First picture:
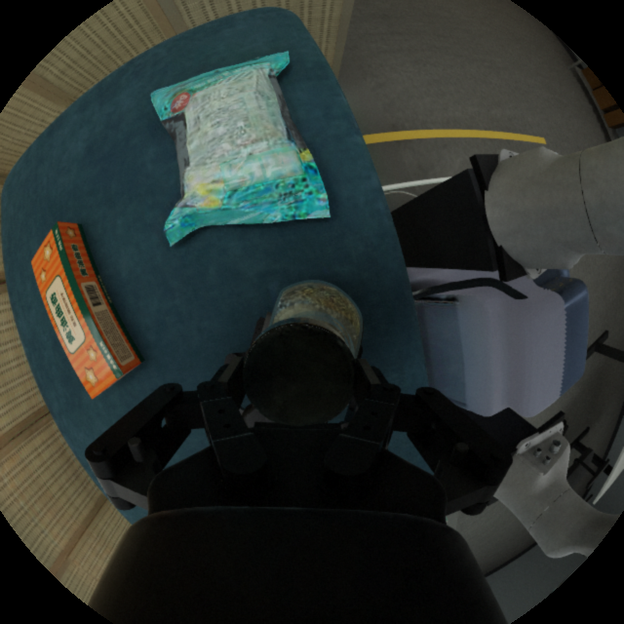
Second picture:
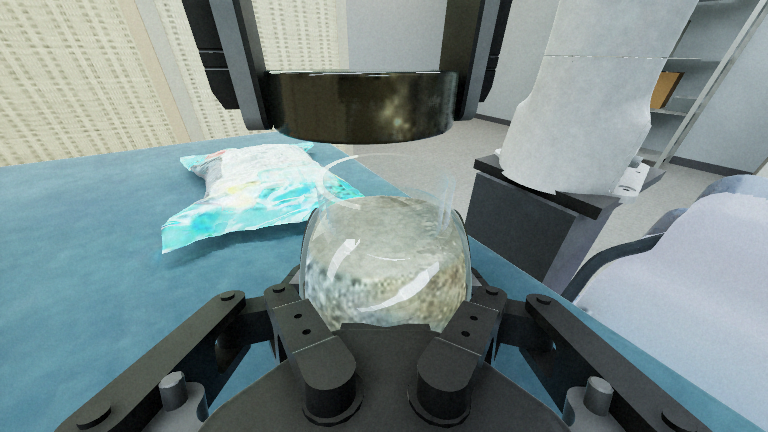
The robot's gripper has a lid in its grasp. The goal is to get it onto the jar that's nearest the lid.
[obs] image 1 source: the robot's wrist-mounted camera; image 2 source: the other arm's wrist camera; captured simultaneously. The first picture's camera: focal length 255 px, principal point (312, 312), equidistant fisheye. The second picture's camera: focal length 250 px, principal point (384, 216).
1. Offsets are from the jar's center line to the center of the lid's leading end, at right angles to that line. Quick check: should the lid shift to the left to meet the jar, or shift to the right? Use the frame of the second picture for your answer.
It should shift to the right.
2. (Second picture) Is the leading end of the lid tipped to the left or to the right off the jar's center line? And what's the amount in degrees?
1° right
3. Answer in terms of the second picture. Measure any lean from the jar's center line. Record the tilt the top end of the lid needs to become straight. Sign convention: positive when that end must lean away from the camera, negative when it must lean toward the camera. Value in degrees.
-2°
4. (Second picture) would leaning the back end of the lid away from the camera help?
no
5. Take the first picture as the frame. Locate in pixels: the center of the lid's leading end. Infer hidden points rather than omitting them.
(300, 369)
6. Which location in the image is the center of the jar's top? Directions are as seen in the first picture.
(312, 357)
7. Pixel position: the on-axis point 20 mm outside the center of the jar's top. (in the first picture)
(313, 368)
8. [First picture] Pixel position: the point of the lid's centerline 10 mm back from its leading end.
(299, 375)
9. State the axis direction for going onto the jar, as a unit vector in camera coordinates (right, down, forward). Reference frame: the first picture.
[-0.03, -0.18, 0.98]
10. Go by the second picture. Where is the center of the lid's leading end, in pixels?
(365, 122)
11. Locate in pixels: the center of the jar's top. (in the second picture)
(385, 175)
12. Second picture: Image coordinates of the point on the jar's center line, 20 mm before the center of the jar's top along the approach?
(386, 128)
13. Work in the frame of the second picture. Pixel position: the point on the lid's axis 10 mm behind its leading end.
(364, 93)
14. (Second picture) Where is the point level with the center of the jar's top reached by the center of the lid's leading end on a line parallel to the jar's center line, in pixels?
(366, 177)
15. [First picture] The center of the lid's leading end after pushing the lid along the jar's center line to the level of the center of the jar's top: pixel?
(300, 356)
